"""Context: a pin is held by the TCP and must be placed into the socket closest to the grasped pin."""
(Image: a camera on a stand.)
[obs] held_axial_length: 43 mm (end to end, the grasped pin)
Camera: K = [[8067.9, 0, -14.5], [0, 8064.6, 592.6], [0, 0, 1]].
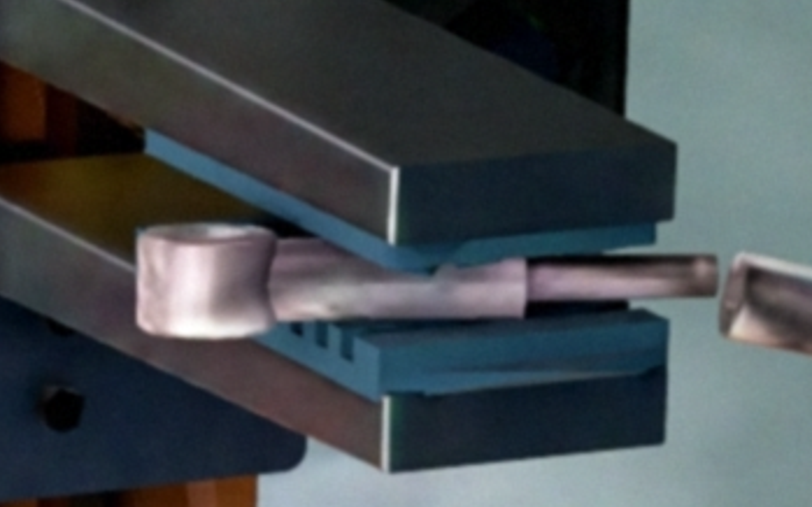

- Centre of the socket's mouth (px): (735, 294)
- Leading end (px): (719, 275)
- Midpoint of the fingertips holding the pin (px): (526, 304)
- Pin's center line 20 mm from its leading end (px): (449, 278)
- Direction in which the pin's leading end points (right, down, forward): [1.00, -0.01, 0.08]
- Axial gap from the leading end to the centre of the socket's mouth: 0.6 mm
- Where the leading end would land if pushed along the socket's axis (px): (727, 277)
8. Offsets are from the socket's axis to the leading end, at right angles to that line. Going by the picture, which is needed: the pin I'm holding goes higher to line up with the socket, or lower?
lower
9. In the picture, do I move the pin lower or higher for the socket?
Move it lower in the picture.
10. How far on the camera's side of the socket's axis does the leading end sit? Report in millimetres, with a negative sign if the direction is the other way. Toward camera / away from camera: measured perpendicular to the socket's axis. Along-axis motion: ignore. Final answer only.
-3.5
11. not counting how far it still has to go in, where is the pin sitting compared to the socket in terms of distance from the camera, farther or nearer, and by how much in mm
farther, 3.5 mm
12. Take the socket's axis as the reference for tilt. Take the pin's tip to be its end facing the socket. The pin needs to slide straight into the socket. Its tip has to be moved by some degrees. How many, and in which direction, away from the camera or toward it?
3 degrees, away from the camera.
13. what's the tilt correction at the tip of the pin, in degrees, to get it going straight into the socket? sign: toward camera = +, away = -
-3°
